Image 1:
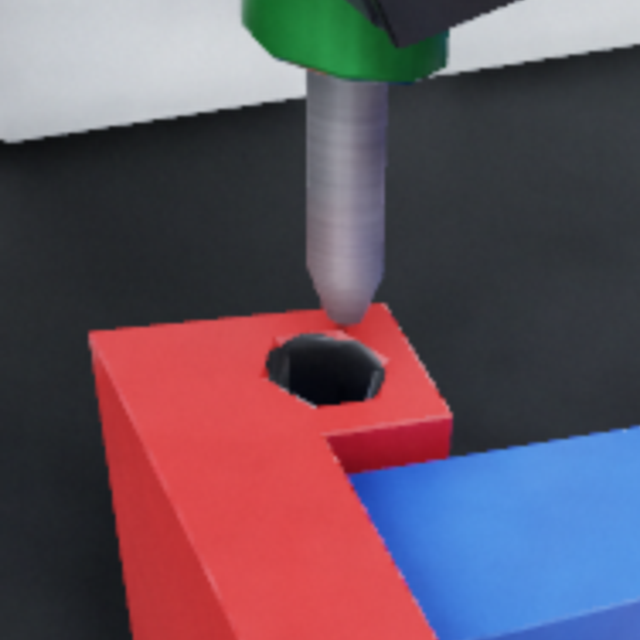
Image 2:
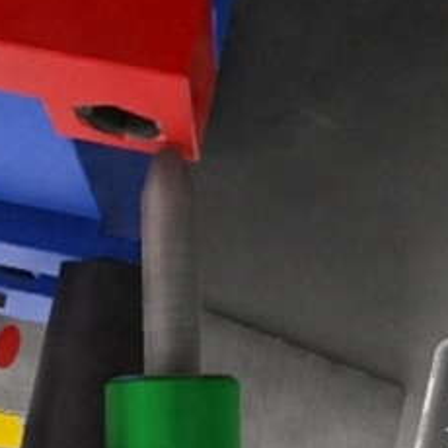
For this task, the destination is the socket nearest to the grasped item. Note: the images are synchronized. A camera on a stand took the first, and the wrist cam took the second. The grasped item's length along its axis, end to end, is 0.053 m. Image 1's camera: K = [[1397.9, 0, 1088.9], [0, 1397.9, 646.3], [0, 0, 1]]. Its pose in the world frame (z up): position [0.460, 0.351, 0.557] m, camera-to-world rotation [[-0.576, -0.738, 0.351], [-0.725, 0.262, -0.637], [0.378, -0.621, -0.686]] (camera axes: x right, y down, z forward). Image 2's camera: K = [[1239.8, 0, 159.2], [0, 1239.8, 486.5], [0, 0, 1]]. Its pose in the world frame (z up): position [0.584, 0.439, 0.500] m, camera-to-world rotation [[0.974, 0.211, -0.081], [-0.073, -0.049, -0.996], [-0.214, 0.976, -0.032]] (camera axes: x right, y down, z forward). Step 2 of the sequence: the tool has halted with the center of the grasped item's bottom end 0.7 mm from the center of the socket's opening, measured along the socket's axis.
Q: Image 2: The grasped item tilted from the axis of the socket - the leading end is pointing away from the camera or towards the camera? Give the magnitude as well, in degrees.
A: 2 deg towards

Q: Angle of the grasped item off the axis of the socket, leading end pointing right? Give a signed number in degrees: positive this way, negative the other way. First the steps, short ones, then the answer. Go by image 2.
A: Leading end at [168, 150]
30 mm back along its center line: [174, 434]
If it were straight, that would be at [107, 427]
The difference has a component of 67.4 px right
At about 9.46 px/mm, that's 67.4 / 9.46 = 7.1 mm
Its back end leans asin(7.1 / 30) = 14° that way, so its leading end points left
Answer: -14

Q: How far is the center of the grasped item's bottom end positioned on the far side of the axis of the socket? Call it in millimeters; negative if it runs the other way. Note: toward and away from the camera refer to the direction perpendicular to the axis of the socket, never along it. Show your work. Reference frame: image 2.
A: Image 2: leading end at [168, 150], socket at [118, 123]
Image 1: leading end at [345, 320], socket at [327, 368]
Let g be the gap along the axis, d the offset away from image 2's camera, and s the offset to the right in image 2
s ≈ 5.6 mm
In image 2 it looks 1.4 mm out along the axis: 0.95 g + 0.3 d - 0.01 s = 1.4
In image 1 it looks 1.4 mm across the axis (right is positive): 0.98 d - 0.19 s = 1.4
Solving: g = 0.7 mm, d = 2.5 mm
Answer: 2.5
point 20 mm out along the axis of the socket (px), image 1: [328, 178]
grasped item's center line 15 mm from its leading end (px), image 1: [346, 161]
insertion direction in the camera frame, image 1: [-0.38, 0.62, 0.69]
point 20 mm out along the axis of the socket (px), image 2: [77, 311]
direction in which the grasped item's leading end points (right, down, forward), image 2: [-0.02, -1.00, -0.03]
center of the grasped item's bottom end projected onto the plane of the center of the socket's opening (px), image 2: [170, 143]
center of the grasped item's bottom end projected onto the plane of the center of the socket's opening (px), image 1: [344, 326]

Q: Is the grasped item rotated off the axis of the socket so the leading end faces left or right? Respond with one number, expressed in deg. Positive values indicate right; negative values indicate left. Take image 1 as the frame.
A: 0
